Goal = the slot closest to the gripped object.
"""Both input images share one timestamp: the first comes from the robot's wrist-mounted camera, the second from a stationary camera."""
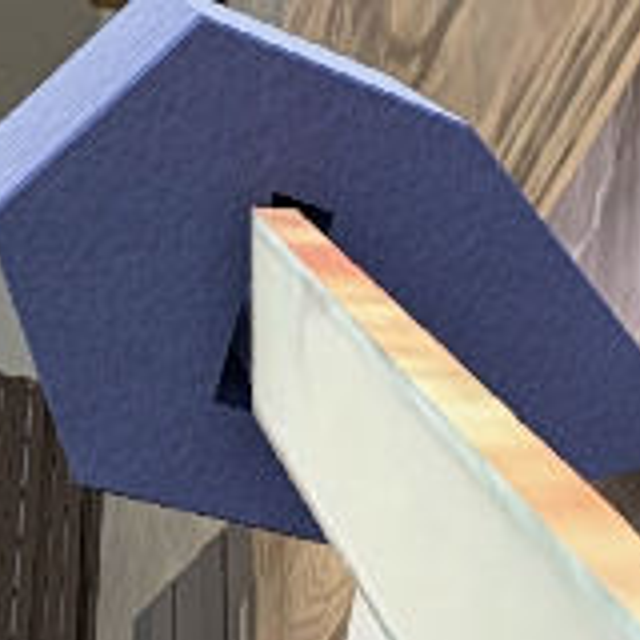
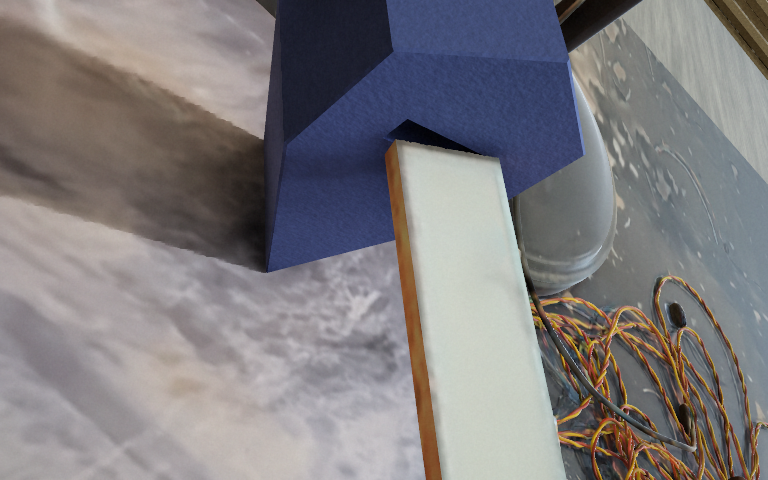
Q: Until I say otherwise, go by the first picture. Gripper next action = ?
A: Roll the gripped object 16.1 degrees clockwise, as seen from its rear end. Then guide it straight in.
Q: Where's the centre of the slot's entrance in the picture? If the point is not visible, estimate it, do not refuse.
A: (272, 308)
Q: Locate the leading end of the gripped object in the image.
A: (273, 313)
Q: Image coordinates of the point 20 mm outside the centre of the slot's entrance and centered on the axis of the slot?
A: (300, 351)
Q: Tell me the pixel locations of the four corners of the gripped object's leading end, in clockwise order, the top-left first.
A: (250, 207), (296, 209), (294, 411), (251, 411)
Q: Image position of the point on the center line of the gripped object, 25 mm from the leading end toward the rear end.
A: (312, 364)
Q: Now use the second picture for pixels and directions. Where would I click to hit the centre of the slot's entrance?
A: (442, 150)
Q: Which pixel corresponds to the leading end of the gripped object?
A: (442, 155)
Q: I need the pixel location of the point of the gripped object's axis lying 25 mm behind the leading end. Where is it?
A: (458, 250)
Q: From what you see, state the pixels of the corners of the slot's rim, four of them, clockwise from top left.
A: (382, 137), (407, 118), (497, 162), (472, 177)
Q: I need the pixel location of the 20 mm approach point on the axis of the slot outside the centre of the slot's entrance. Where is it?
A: (453, 223)
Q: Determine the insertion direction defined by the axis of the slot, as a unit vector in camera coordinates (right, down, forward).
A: [-0.09, -0.87, 0.48]
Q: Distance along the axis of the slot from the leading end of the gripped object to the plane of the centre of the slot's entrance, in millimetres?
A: 1.6 mm
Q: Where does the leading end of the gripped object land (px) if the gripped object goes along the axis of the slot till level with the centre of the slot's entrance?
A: (441, 149)
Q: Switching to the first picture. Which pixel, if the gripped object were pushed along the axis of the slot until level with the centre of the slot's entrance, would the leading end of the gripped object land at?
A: (271, 310)
